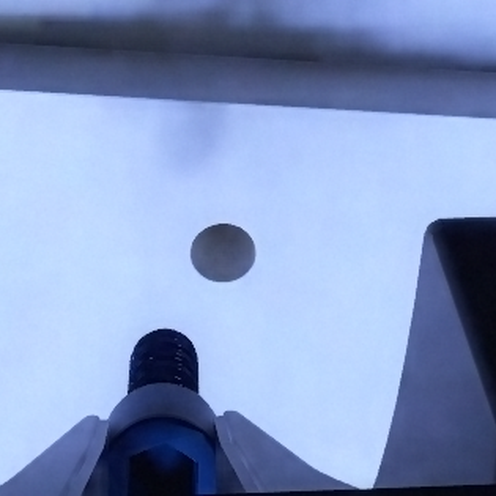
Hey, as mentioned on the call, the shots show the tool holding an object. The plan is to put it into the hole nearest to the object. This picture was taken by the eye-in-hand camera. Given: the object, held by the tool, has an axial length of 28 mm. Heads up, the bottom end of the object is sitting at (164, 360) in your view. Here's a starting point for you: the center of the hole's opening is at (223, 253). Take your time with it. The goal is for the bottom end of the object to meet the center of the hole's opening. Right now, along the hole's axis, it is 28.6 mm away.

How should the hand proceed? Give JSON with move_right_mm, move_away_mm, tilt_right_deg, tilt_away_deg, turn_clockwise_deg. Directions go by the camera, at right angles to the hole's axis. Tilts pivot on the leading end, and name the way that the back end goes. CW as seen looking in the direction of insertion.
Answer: {"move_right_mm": 7.9, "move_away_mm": 5.3, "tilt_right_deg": 0, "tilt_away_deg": 15, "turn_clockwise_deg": 0}
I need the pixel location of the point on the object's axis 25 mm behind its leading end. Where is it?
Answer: (162, 465)
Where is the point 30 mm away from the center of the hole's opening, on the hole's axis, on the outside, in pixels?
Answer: (232, 405)
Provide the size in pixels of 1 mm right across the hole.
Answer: 7.2
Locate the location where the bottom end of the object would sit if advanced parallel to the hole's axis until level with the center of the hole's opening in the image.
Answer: (165, 220)
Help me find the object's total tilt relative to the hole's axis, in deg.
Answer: 15 degrees
